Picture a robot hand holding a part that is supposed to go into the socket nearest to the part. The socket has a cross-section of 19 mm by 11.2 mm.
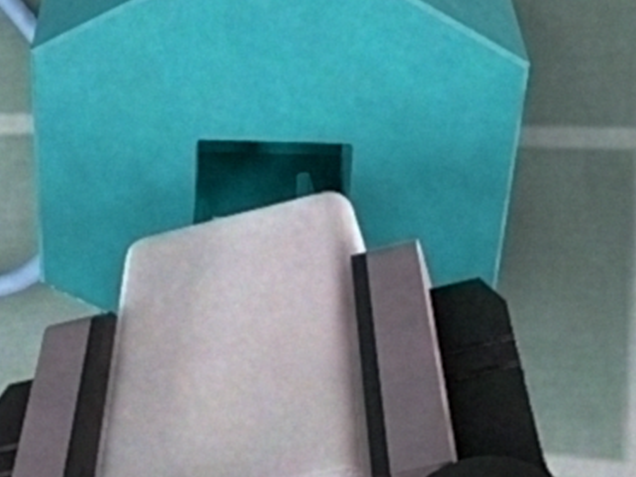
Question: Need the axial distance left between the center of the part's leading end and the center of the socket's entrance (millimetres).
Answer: 5.1 mm

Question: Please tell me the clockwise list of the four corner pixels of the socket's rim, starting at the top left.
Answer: [195, 139], [353, 143], [347, 220], [194, 216]

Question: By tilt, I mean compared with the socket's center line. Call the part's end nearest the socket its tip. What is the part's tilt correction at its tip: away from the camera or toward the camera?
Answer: The tip needs 3° toward the camera.

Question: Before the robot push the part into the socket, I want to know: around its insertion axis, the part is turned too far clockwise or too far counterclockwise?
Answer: Too far counterclockwise

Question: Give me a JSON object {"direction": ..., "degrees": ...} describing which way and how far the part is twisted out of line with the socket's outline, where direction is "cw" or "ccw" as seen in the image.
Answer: {"direction": "ccw", "degrees": 19}

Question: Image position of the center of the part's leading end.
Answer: [258, 206]

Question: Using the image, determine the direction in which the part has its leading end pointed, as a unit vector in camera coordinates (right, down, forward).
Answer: [0.05, -0.52, 0.86]

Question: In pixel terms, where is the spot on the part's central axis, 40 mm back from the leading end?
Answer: [254, 410]

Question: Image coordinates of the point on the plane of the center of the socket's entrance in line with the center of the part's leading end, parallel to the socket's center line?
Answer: [257, 183]

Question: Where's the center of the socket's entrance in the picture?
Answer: [272, 180]
